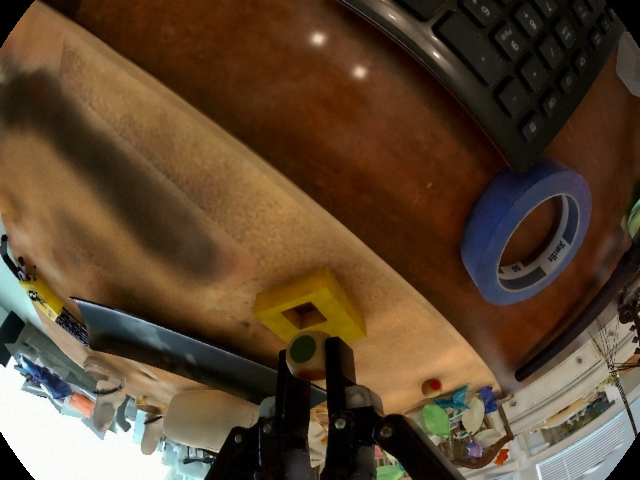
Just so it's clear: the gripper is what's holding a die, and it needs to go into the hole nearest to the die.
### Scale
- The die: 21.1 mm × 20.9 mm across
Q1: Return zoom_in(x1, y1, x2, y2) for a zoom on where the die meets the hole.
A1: zoom_in(240, 240, 380, 380)
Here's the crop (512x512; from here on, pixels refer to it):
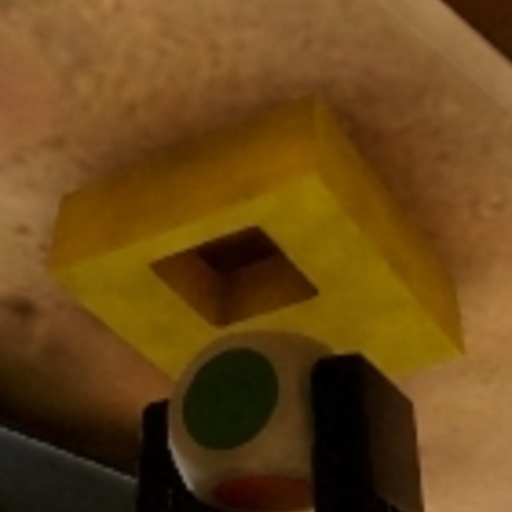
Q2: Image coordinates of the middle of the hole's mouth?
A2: [234, 280]
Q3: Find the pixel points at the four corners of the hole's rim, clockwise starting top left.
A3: [144, 264], [257, 223], [323, 294], [215, 329]
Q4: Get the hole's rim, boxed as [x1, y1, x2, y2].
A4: [144, 223, 323, 329]
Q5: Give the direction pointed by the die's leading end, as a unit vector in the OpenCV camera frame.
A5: [-0.01, -0.64, 0.76]
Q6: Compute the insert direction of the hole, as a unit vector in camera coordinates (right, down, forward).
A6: [-0.01, -0.58, 0.81]
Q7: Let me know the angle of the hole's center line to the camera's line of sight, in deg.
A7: 53
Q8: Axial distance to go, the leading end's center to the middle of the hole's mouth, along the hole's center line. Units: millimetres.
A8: 22.9 mm
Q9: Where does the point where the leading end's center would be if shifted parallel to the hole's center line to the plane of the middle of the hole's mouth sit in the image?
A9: [268, 242]
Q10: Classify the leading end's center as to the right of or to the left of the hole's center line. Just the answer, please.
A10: right
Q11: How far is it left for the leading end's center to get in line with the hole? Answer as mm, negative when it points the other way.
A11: 5.5
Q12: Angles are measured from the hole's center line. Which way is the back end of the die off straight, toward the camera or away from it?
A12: Away from the camera, by 4°.
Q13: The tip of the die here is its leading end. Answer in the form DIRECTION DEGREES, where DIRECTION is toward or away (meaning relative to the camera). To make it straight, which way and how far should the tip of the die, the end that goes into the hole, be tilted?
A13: away 4
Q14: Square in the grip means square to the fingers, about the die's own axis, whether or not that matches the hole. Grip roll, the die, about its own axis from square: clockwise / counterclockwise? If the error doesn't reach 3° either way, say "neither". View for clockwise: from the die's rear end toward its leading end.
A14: neither
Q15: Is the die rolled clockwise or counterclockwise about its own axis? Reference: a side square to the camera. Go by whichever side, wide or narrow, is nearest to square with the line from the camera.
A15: counterclockwise
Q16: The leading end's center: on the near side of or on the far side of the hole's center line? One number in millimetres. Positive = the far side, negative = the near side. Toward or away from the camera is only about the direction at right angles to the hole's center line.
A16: -10.6
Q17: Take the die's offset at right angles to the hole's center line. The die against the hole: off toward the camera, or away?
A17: toward the camera
